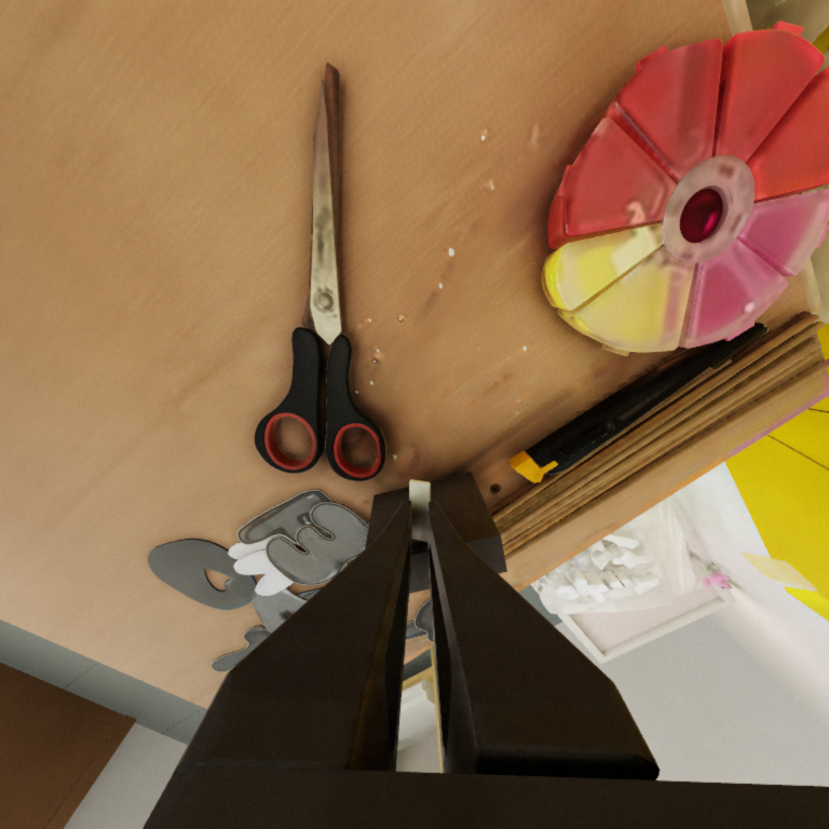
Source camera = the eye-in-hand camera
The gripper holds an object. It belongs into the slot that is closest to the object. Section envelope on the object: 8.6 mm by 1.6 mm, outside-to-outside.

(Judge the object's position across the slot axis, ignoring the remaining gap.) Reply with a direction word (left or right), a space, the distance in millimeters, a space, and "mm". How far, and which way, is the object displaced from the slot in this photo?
right 1 mm
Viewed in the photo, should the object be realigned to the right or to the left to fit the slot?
Left
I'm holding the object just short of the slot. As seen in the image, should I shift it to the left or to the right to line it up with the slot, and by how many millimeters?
To the left, 1 mm
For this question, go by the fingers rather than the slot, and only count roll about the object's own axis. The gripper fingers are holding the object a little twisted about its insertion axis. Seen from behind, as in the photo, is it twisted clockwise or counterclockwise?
Clockwise
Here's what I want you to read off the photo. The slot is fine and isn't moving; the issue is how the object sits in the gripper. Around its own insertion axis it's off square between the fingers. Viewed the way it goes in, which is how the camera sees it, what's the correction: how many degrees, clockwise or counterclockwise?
16 degrees counterclockwise
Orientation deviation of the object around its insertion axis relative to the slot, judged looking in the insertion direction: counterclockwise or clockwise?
clockwise
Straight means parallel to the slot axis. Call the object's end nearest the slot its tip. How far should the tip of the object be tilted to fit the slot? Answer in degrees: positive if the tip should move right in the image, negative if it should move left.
+13°
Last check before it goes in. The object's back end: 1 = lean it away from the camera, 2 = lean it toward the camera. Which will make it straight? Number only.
1
